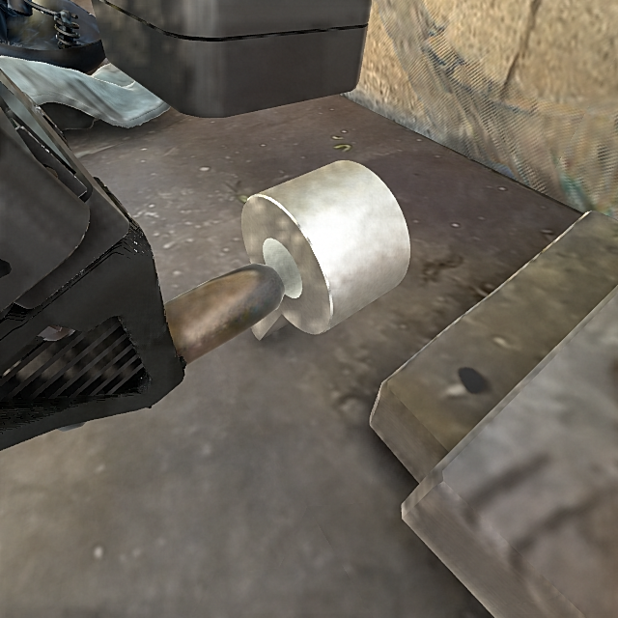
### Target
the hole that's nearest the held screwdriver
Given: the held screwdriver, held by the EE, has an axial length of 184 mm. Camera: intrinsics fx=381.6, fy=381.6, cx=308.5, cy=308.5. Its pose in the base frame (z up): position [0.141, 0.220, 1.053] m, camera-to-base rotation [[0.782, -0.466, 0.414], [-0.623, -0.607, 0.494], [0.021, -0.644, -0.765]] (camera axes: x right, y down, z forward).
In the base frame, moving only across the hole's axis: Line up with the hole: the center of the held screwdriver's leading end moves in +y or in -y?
-y
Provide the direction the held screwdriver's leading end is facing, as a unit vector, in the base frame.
[1.00, 0.01, 0.01]
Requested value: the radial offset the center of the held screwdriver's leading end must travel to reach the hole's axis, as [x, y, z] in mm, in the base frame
[0.0, -1.9, 6.4]
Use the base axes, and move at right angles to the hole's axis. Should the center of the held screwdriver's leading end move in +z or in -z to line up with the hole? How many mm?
6.4 mm +z
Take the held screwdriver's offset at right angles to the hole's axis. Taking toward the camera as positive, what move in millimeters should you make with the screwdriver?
6.1 mm
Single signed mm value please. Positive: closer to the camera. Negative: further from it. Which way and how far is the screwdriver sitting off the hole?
-6.1
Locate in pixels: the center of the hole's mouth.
(281, 269)
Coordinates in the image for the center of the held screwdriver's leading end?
(276, 280)
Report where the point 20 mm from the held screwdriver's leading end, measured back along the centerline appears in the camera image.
(233, 303)
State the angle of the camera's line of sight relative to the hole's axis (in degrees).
66
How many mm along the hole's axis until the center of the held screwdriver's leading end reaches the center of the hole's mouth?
1.7 mm
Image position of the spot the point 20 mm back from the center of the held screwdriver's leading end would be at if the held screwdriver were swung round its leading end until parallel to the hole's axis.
(233, 303)
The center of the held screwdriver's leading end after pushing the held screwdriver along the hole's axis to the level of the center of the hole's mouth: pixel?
(279, 278)
